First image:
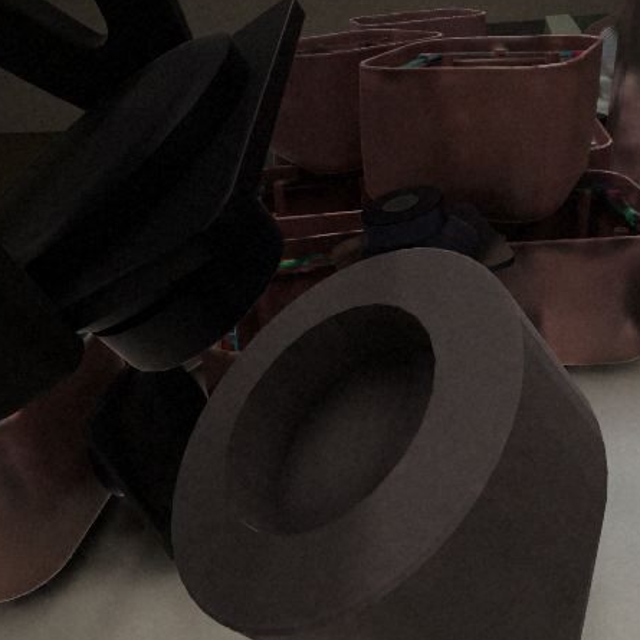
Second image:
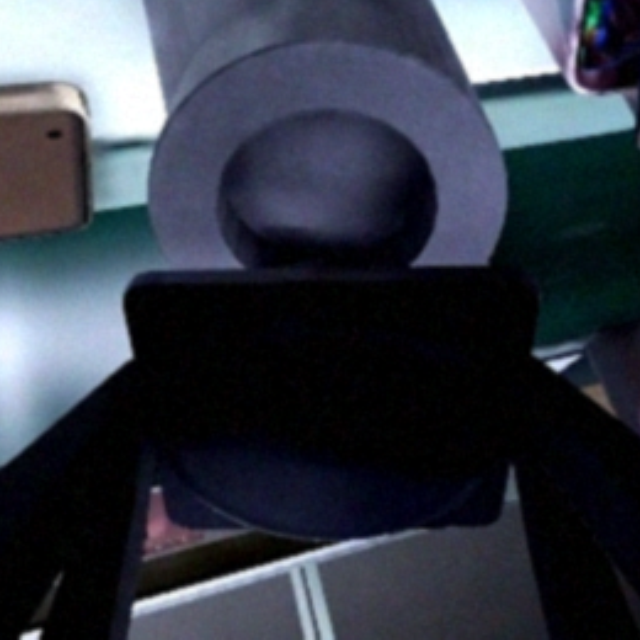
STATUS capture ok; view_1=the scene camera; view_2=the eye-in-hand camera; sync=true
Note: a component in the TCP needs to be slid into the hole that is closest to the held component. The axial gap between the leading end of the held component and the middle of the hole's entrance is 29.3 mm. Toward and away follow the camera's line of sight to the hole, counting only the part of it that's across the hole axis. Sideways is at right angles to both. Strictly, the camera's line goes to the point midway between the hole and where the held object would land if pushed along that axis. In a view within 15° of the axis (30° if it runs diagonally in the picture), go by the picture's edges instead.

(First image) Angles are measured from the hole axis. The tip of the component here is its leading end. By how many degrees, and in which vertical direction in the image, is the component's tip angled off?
3° down
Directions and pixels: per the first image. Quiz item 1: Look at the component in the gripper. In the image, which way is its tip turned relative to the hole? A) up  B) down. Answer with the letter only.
B
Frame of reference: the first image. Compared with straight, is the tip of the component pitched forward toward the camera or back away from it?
The tip is pitched back away from the camera.
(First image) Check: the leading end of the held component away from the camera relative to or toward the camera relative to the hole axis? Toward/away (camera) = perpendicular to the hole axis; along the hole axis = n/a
Toward
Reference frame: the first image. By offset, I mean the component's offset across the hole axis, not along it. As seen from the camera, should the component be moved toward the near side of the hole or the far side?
far
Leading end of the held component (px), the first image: (206, 292)
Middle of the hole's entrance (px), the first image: (320, 408)
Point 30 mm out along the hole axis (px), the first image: (189, 297)
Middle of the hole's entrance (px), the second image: (326, 209)
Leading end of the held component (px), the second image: (328, 320)
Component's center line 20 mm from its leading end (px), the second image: (331, 421)
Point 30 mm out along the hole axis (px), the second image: (329, 309)
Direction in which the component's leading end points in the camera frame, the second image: [0.02, -0.53, 0.85]
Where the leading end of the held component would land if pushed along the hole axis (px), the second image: (326, 221)
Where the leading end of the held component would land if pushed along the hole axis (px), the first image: (333, 403)
